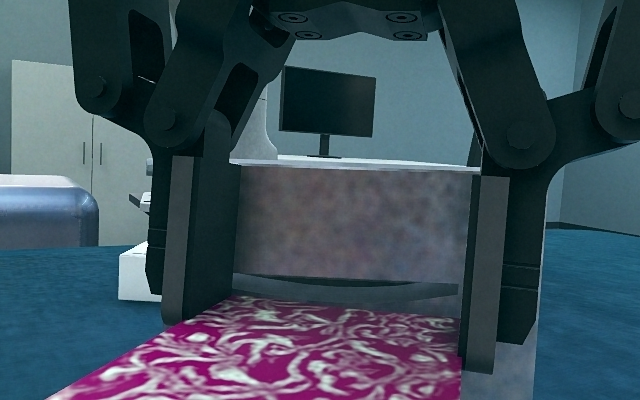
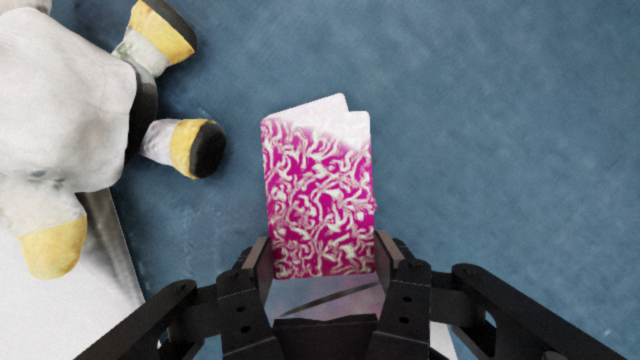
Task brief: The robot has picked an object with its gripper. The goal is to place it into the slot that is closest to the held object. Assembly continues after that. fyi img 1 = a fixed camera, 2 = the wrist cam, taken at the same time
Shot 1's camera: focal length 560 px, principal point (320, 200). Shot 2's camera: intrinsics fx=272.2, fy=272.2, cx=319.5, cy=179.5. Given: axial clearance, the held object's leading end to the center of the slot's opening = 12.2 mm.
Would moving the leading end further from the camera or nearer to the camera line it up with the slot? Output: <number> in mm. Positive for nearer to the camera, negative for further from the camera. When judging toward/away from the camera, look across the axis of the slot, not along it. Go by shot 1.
+0.8
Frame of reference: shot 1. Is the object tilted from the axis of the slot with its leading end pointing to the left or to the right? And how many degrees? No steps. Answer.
Right, 15°
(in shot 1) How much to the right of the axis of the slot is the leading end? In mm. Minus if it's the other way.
+0.2
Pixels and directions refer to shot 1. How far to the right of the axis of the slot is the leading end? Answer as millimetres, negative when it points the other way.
+0.2
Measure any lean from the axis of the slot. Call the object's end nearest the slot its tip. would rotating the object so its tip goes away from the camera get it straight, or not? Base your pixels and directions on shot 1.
no
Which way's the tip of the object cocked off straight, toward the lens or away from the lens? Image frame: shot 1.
Away
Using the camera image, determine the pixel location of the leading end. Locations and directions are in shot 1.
(341, 306)
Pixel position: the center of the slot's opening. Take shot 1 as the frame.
(338, 290)
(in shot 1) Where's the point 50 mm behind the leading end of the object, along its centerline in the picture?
(269, 394)
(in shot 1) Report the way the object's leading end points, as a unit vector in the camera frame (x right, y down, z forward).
[0.26, -0.09, 0.96]
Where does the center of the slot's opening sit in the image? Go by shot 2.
(332, 297)
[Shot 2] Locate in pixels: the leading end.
(324, 276)
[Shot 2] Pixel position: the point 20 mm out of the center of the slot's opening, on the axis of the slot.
(320, 263)
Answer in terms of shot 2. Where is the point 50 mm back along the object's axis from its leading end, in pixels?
(318, 186)
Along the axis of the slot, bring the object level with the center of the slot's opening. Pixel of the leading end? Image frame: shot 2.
(331, 296)
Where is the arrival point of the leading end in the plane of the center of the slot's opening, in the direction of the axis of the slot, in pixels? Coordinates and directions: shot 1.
(339, 293)
